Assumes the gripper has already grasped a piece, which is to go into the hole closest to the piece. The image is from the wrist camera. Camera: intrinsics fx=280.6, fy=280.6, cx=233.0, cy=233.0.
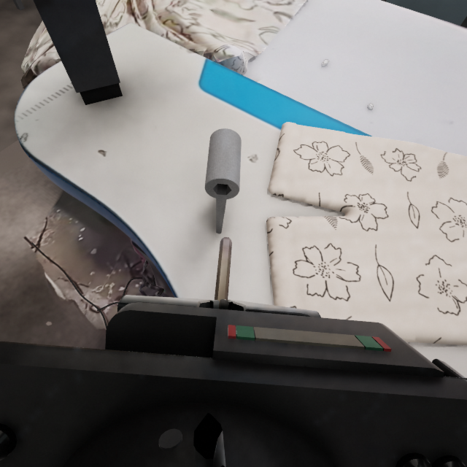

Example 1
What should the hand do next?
Shift the piece 4.4 mm left and 2.3 mm towards the camera. Then push it straight in.
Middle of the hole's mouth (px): [222, 189]
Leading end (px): [226, 239]
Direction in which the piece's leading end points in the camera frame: [0.07, -0.87, 0.49]
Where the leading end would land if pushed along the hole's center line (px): [229, 192]
